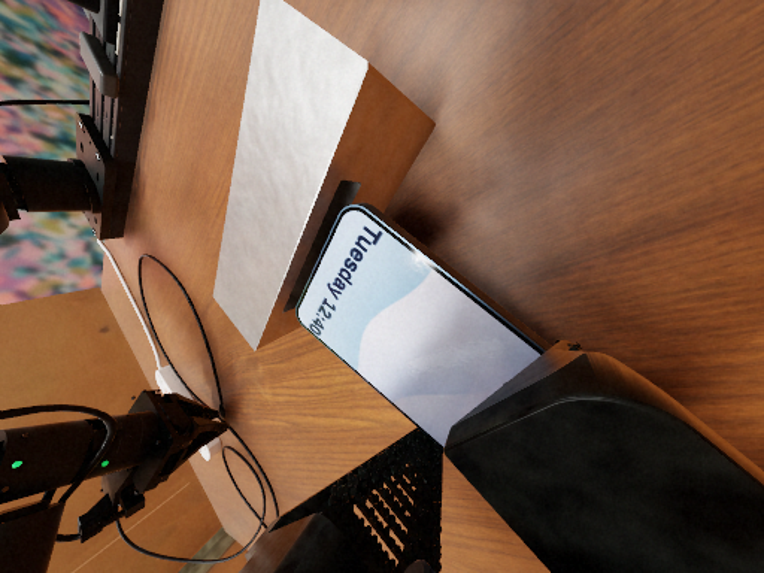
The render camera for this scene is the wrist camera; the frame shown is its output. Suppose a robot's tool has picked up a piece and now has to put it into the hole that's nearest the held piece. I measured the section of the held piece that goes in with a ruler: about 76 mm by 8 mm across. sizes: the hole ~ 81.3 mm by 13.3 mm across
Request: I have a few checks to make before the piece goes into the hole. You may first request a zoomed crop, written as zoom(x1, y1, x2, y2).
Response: zoom(210, 90, 660, 540)
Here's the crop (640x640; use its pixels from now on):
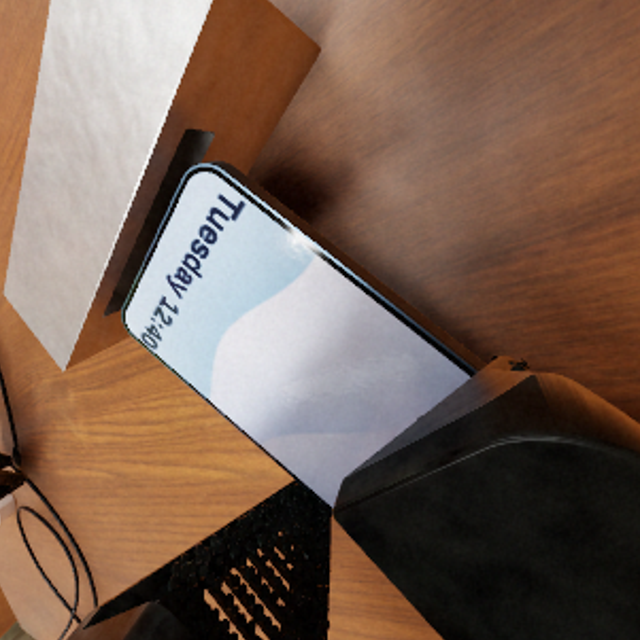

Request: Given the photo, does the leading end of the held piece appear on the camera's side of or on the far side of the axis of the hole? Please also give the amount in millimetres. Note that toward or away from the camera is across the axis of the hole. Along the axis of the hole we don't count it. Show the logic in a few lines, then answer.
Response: Leading end at (154, 248), hole at (150, 239)
Gap along the axis ≈ 4.5 mm
Pushed straight in, it lands at (146, 239)
Its miss has a component of 2.7 px towards the camera
Scale that way ≈ 1.45 px/mm
Offset = 2.7 / 1.45 = 1.9 mm
Answer: 1.9 mm to the camera's side

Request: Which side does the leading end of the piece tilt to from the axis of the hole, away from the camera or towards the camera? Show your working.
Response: If it were straight, the piece would be seen about 64° from end-on
It's seen about 70° from end-on
Its back end leans 70 - 64 = 6° away from the camera, so its leading end points towards the camera
Answer: Towards

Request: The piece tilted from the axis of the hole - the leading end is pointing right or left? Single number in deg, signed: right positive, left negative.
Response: -6

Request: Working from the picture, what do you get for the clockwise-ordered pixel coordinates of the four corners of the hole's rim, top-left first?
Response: (185, 127), (216, 132), (129, 306), (101, 317)

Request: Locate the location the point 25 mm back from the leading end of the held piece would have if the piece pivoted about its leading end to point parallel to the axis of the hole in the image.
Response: (204, 301)

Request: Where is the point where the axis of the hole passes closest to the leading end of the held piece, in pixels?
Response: (158, 247)
